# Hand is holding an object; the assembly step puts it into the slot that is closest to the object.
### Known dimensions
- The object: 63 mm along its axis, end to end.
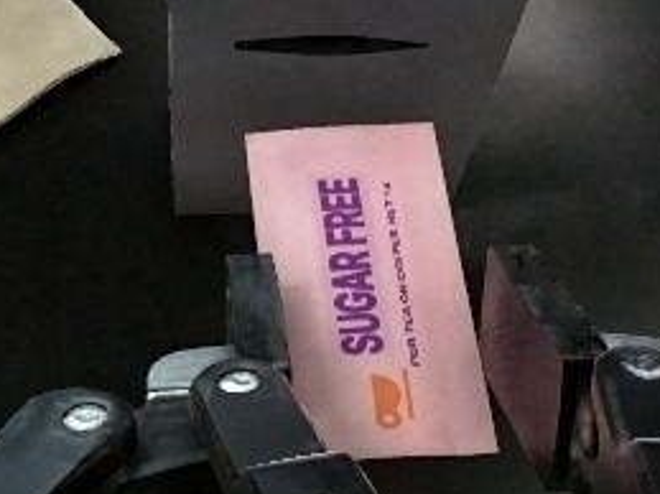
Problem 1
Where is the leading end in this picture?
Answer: (339, 126)
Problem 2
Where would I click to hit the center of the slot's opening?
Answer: (332, 45)
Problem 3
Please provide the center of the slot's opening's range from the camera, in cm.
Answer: 20.8 cm
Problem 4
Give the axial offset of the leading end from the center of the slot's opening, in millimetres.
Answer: 19.8
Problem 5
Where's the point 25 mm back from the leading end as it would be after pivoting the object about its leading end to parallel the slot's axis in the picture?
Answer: (354, 242)
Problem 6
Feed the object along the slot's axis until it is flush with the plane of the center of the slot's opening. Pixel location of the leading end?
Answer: (328, 45)
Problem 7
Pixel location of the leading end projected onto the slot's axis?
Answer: (342, 126)
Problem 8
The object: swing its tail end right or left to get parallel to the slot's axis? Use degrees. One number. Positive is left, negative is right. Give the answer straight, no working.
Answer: 1
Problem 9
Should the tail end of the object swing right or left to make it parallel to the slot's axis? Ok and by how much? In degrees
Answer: 1° left
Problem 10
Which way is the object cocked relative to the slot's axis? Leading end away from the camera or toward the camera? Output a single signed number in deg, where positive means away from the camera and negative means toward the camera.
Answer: -6
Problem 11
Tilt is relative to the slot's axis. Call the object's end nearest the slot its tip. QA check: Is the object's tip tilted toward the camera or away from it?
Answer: The tip is tilted 6° toward the camera.
